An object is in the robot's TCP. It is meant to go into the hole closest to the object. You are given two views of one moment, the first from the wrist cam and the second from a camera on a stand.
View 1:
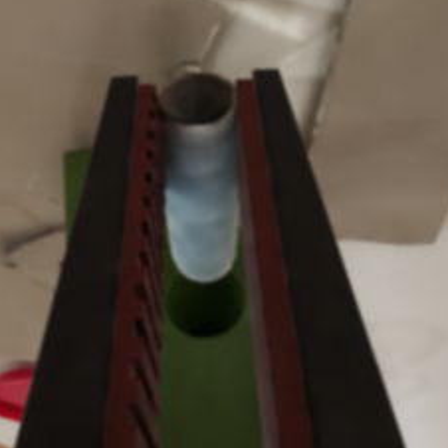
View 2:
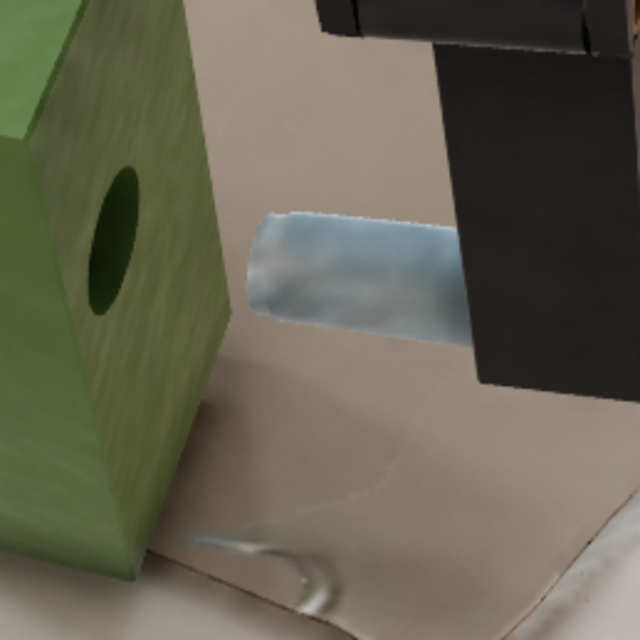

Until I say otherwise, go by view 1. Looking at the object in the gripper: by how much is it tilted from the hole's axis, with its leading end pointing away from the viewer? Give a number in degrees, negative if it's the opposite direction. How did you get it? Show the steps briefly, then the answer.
Leading end at (204, 256)
50 mm back along its center line: (198, 111)
If it were straight, that would be at (197, 91)
The difference has a component of 18.3 px toward the viewer
At about 3.31 px/mm, that's 18.3 / 3.31 = 5.5 mm
Its tail end leans asin(5.5 / 50) = 6° that way, so its leading end points away from the viewer
Final answer: 6

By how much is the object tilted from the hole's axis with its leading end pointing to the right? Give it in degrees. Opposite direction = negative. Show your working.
Leading end at (204, 256)
50 mm back along its center line: (198, 111)
If it were straight, that would be at (197, 91)
The difference has a component of 0.5 px to the right
At about 5.55 px/mm, that's 0.5 / 5.55 = 0.1 mm
Its tail end leans asin(0.1 / 50) = 0° that way
Final answer: 0

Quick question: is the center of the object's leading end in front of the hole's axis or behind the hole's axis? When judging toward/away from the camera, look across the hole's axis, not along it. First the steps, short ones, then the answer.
View 1: leading end at (204, 256), hole at (205, 299)
View 2: leading end at (259, 263), hole at (114, 240)
Let g be the gap along the axis, d the offset away from view 1's camera, and s the offset to the right in view 1
s ≈ 0.2 mm
In view 1 it looks 9.7 mm out along the axis: 0.52 g + 0.86 d = 9.7
In view 2 it looks 20.4 mm out along the axis: 0.96 g + 0.2 d - 0.19 s = 20.4
Solving: g = 21.7 mm, d = -1.8 mm
Final answer: in front
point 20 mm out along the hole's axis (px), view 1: (203, 255)
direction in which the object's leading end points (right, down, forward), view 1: [0.00, 0.73, 0.68]
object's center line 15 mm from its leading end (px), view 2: (364, 275)
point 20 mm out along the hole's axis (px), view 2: (249, 268)
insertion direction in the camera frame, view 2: [-0.94, -0.19, 0.28]
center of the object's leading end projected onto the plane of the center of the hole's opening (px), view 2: (112, 233)
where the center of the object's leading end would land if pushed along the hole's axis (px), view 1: (206, 305)
